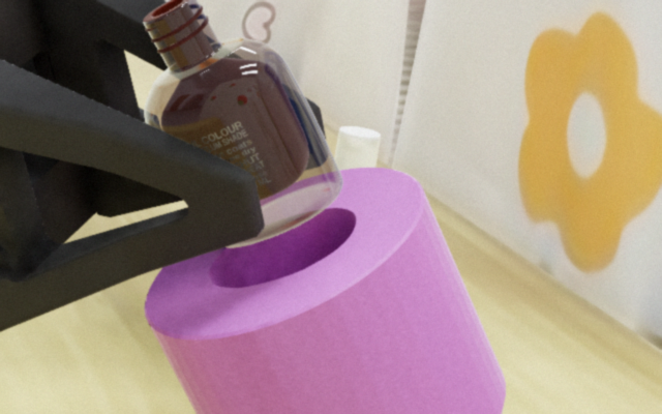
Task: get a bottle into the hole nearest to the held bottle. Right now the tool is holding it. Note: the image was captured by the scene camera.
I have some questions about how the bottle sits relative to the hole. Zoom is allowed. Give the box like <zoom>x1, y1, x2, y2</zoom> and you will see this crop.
<zoom>10, 0, 420, 410</zoom>
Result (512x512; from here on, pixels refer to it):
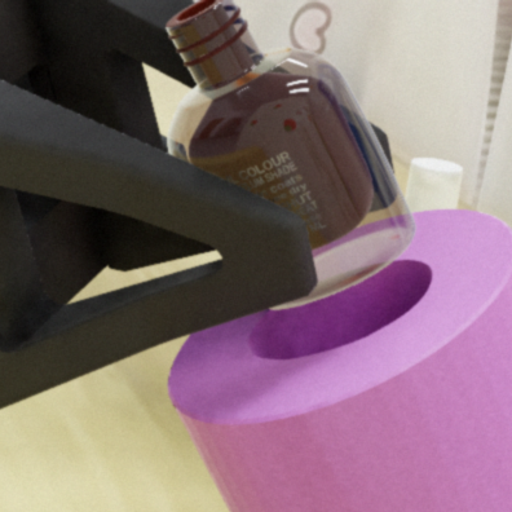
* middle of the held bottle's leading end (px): [338, 267]
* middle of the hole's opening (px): [339, 308]
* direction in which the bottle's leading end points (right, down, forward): [0.45, 0.83, 0.32]
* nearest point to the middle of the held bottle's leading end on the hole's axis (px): [320, 269]
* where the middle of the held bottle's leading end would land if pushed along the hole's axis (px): [357, 307]

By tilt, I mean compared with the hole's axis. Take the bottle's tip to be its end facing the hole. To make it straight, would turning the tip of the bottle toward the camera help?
No

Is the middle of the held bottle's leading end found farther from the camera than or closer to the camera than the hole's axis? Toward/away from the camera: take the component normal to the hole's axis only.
closer

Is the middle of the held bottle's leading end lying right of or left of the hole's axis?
right

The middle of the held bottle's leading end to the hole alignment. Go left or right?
left
